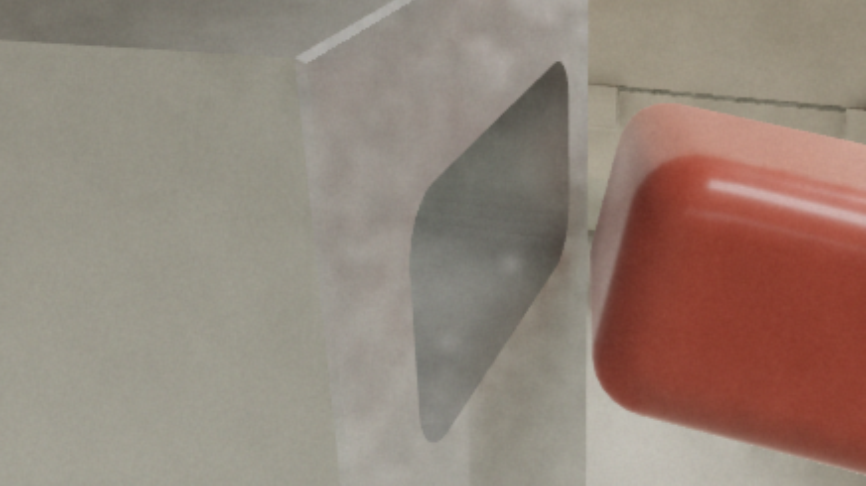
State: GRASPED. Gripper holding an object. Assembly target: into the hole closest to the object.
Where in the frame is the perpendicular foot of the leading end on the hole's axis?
[587, 243]

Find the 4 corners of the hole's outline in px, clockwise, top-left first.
[405, 209], [568, 48], [569, 247], [423, 468]

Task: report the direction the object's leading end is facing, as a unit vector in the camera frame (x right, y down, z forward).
[-0.96, -0.23, 0.15]

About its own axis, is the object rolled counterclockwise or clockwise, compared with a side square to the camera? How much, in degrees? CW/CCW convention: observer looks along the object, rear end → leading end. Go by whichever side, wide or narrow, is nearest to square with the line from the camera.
13.1° counterclockwise

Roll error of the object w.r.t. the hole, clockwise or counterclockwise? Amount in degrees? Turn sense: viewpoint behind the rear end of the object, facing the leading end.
13.3° clockwise

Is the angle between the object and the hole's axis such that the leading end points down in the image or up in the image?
up

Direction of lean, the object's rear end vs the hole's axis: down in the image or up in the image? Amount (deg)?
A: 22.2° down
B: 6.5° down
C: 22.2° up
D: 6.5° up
B

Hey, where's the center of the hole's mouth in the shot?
[505, 232]

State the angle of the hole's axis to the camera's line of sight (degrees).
72.3

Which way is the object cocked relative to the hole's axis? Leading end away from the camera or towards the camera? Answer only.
towards

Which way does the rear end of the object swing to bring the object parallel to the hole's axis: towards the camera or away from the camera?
towards

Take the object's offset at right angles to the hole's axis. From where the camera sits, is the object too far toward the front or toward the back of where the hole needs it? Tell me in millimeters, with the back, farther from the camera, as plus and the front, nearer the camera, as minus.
+11.5 mm

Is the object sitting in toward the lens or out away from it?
out

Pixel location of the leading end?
[607, 226]

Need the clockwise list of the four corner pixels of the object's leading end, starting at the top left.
[624, 109], [641, 173], [584, 384], [585, 261]

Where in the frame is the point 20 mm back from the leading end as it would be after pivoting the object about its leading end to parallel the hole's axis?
[748, 243]

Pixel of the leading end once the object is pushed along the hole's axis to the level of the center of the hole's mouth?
[530, 216]
